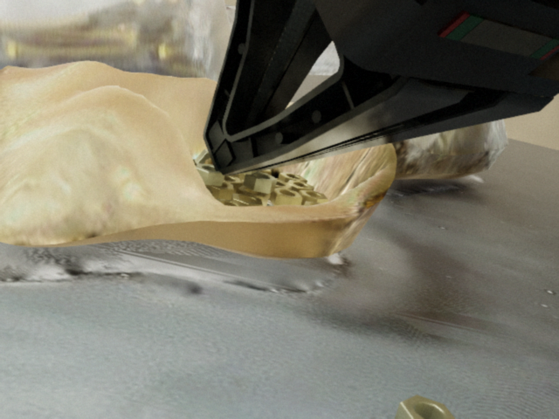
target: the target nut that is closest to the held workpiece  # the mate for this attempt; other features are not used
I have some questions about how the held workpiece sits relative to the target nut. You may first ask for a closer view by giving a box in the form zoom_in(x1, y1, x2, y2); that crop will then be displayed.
zoom_in(200, 130, 300, 230)
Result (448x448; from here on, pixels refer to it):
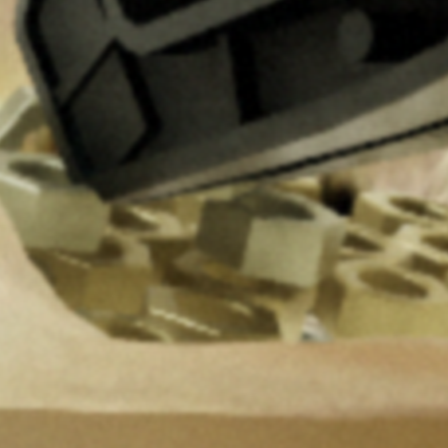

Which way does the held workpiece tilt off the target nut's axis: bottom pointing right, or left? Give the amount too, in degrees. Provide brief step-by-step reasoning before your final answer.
Bottom at (182, 181)
10 mm back along its center line: (209, 20)
If it were straight, that would be at (218, 22)
The difference has a component of 9.8 px left
At about 16.8 px/mm, that's 9.8 / 16.8 = 0.6 mm
Its top leans asin(0.6 / 10) = 3° that way, so its bottom points right
=> Right, 3 deg

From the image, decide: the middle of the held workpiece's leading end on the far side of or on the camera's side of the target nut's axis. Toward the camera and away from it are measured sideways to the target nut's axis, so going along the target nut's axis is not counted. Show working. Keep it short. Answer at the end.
Bottom at (182, 181), target nut at (214, 308)
Gap along the axis ≈ 4.7 mm
Pushed straight on, it lands at (165, 254)
Its miss has a component of 40.9 px away from the camera
Scale that way ≈ 4.55 px/mm
Offset = 40.9 / 4.55 = 9.0 mm
=> Far side
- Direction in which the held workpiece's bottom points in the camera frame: [-0.18, 0.95, 0.26]
